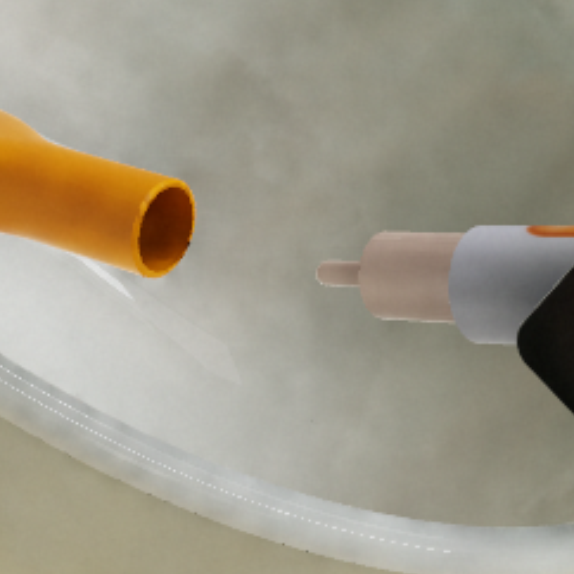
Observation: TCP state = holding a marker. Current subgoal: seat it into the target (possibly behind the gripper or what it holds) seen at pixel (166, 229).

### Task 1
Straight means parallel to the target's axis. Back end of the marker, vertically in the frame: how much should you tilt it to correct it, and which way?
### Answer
12°, down
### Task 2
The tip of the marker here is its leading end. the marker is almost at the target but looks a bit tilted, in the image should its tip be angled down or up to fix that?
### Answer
its tip should be angled up.
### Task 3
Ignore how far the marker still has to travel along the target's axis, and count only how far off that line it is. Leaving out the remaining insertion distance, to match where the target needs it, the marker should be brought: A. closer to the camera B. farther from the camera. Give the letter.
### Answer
B
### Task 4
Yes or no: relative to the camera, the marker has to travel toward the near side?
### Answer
No
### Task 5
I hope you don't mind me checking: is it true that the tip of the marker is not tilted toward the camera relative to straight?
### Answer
Yes
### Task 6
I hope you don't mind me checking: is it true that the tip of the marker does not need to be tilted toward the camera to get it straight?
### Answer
No
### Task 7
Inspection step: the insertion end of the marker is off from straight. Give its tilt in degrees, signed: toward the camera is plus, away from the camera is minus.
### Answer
-6°
